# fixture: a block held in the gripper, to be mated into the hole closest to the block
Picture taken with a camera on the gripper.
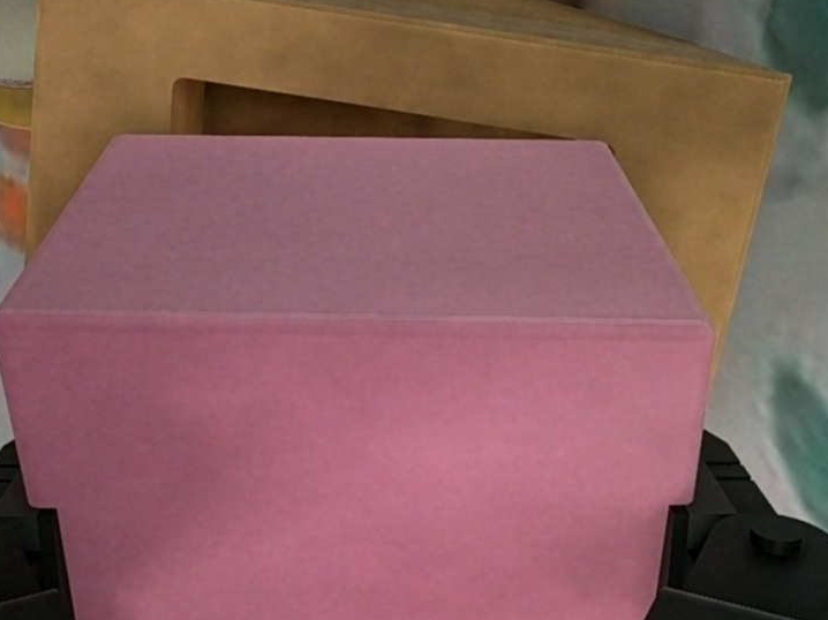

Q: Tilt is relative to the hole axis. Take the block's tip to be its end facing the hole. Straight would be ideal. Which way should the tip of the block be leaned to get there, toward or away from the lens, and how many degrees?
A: Away from the lens, 10°
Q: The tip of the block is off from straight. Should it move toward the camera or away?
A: away
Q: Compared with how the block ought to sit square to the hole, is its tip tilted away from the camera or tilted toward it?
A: Toward it
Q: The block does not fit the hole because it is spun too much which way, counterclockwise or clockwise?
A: counterclockwise
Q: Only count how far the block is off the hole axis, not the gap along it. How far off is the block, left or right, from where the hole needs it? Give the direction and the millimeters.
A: 1 mm left
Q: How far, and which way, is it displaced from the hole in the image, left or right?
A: 1 mm left
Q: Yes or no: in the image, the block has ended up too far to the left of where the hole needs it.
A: Yes
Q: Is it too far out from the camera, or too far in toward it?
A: Too far in toward the camera, 1 mm.
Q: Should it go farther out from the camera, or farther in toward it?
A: Farther out from the camera, 1 mm.
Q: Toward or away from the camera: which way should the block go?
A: Away from the camera
